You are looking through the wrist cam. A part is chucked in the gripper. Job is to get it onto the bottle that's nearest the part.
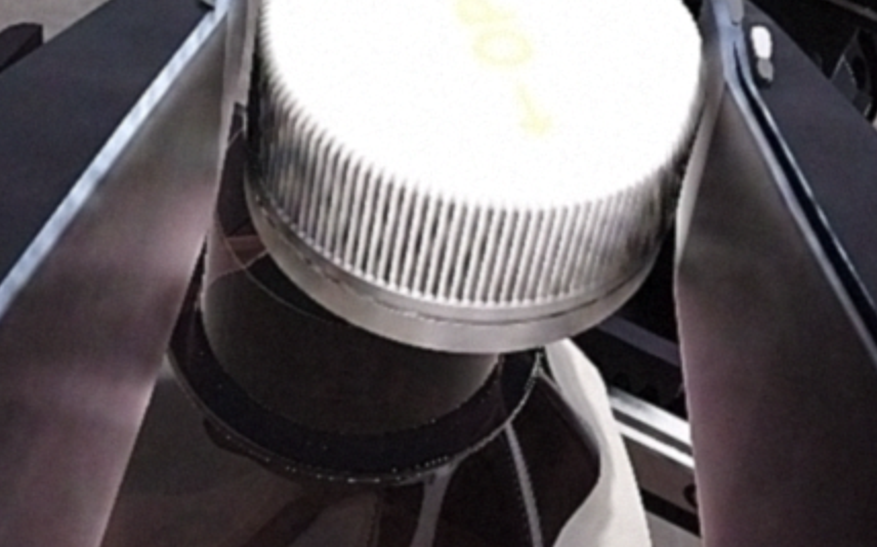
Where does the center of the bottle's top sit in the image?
[374, 198]

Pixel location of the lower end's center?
[455, 185]

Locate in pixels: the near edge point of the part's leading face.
[425, 350]

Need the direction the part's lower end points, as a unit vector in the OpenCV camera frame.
[-0.14, 0.74, 0.66]

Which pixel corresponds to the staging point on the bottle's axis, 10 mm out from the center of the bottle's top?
[390, 108]

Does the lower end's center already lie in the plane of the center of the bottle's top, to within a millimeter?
no

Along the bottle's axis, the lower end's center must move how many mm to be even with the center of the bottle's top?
9.3 mm

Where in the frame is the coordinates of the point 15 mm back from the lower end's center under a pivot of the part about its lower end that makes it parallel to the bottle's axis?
[490, 34]

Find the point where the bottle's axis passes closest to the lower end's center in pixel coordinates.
[389, 115]

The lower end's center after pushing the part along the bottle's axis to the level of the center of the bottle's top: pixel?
[437, 268]

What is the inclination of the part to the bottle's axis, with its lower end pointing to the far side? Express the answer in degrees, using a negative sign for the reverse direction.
-2

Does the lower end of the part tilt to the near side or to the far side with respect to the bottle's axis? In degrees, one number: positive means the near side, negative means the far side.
2

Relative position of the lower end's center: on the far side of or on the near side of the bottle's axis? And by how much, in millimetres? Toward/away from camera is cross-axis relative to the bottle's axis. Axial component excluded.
near side, 5.4 mm

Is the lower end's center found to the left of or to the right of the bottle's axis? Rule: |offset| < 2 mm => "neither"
right

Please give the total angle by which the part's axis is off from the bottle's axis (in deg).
2°
